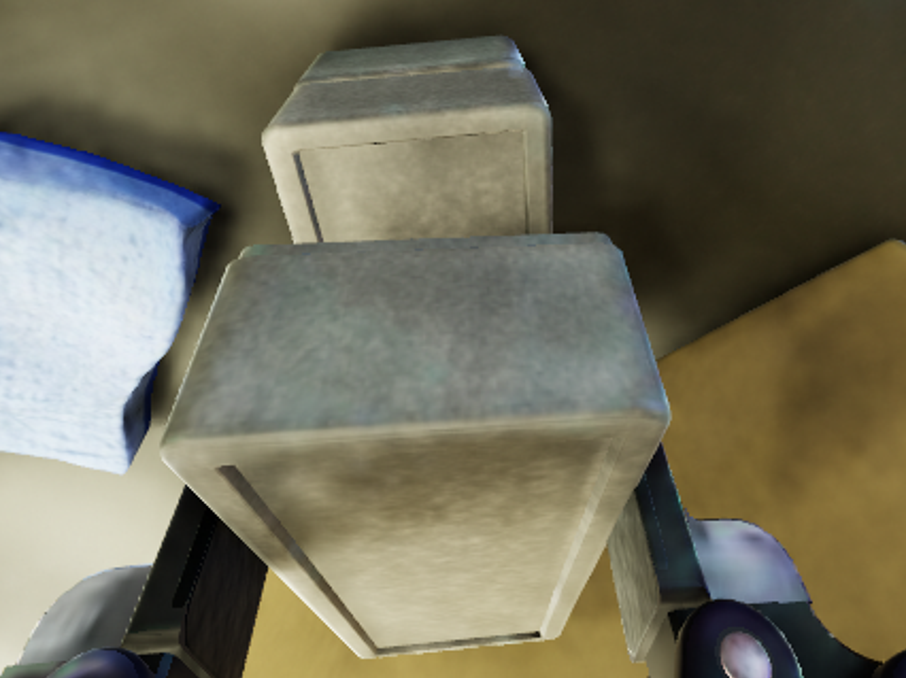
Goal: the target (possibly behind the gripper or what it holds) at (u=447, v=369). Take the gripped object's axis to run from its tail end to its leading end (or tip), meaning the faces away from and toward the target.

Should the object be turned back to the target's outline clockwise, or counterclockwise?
counterclockwise
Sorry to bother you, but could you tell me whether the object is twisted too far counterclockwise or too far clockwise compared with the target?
Clockwise
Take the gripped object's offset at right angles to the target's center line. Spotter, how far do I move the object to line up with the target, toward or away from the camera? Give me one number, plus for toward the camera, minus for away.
+3.8 mm
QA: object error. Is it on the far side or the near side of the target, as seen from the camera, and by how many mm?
Far side, 3.8 mm
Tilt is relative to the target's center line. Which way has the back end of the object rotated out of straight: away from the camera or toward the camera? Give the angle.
Away from the camera, 13°
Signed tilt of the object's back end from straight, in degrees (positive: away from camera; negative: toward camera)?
+13°
